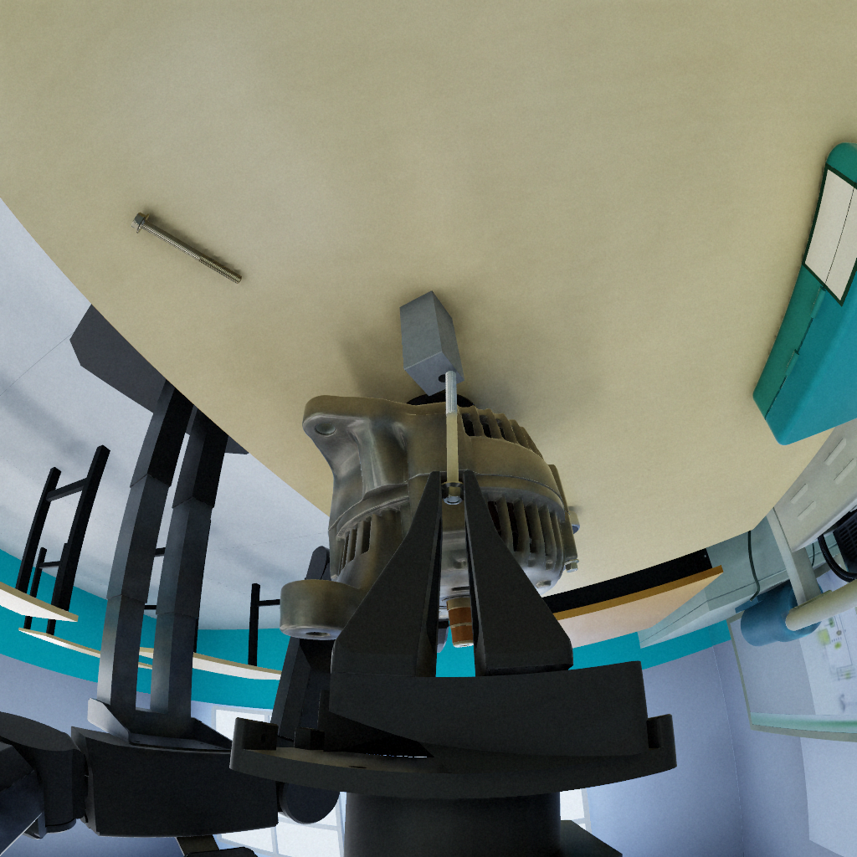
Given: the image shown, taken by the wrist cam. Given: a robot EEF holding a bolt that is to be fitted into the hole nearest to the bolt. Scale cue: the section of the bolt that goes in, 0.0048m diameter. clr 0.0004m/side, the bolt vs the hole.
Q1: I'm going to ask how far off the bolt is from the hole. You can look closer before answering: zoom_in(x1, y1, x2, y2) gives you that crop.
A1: zoom_in(390, 340, 490, 440)
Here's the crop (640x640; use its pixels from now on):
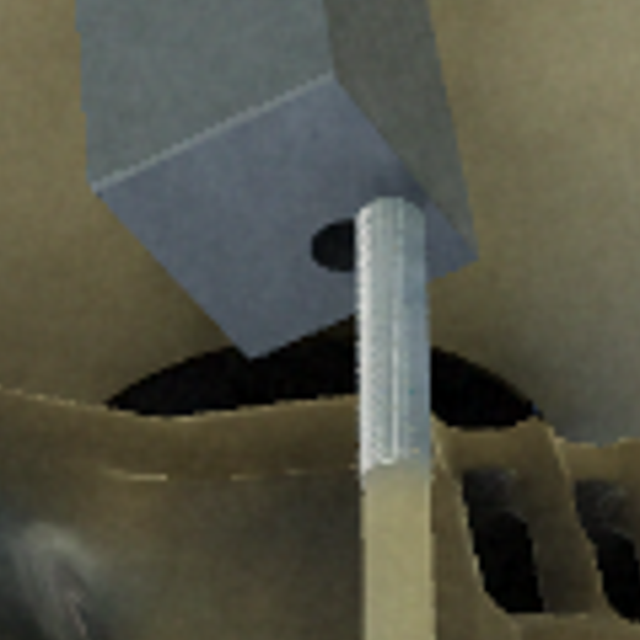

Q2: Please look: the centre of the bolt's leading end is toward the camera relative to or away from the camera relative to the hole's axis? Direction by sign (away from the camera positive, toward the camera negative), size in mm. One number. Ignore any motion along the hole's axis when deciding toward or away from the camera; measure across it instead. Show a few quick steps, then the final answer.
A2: Leading end at [390, 214], hole at [347, 245]
Gap along the axis ≈ 2.2 mm
Pushed straight in, it lands at [386, 192]
Its miss has a component of 46.3 px toward the camera
Scale that way ≈ 9.53 px/mm
Offset = 46.3 / 9.53 = 4.9 mm
=> -4.9

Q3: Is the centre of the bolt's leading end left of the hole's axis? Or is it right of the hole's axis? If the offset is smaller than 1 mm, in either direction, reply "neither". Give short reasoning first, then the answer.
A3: Leading end at [390, 214], hole at [347, 245]
Gap along the axis ≈ 2.2 mm
Pushed straight in, it lands at [386, 192]
Its miss has a component of 46.9 px right
Scale that way ≈ 13.95 px/mm
Offset = 46.9 / 13.95 = 3.4 mm
=> right

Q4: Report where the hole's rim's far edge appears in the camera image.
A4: [352, 270]

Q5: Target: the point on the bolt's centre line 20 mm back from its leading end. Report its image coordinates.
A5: [395, 431]

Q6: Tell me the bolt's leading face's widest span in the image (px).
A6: 68 px

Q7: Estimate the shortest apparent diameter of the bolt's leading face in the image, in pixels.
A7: 47 px

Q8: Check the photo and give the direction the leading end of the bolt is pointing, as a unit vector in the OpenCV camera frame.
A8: [0.02, -0.80, 0.60]

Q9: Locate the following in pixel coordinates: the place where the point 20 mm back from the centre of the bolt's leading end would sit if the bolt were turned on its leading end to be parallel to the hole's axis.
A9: [427, 430]

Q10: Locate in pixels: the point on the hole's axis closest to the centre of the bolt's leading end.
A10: [351, 268]
